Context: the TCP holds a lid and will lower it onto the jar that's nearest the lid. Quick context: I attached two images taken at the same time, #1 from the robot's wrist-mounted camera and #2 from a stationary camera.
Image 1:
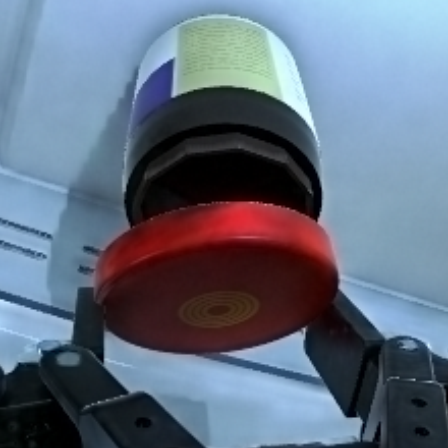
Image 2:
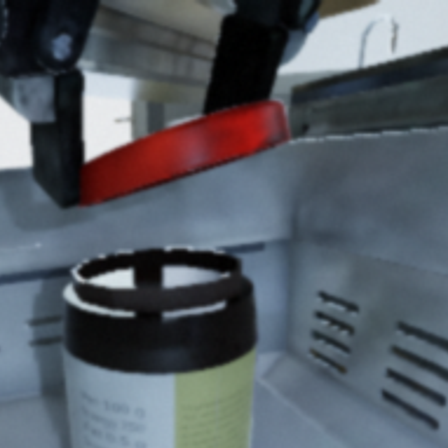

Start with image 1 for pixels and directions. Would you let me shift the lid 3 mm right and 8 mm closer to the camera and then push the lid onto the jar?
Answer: Not yet. That move goes the wrong way. Tilt the lid's rear end 6 degrees left and 13 degrees closer to the camera, pivoting on its leading end. Shift the lid 3 mm right and 8 mm farther from the camera. Then push it straight on.

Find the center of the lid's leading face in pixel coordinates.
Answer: [214, 273]

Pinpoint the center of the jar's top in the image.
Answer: [224, 224]

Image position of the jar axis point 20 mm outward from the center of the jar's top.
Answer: [224, 272]

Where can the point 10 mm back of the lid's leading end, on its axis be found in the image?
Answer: [218, 306]

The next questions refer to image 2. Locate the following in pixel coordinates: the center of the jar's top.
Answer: [155, 264]

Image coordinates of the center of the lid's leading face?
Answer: [178, 177]

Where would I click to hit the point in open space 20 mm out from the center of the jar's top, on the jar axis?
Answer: [154, 203]

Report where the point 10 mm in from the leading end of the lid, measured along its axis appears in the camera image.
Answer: [170, 143]

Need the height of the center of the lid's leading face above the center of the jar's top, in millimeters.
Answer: 28 mm

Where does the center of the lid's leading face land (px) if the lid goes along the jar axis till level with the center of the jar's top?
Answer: [178, 266]

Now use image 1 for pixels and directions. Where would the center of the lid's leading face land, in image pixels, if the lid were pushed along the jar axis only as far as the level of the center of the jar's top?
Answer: [215, 204]

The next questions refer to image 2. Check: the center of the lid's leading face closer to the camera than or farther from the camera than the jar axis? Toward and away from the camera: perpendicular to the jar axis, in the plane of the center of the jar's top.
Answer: Closer

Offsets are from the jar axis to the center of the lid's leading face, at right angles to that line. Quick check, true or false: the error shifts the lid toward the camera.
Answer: True

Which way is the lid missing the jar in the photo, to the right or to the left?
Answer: It's missing it to the right.
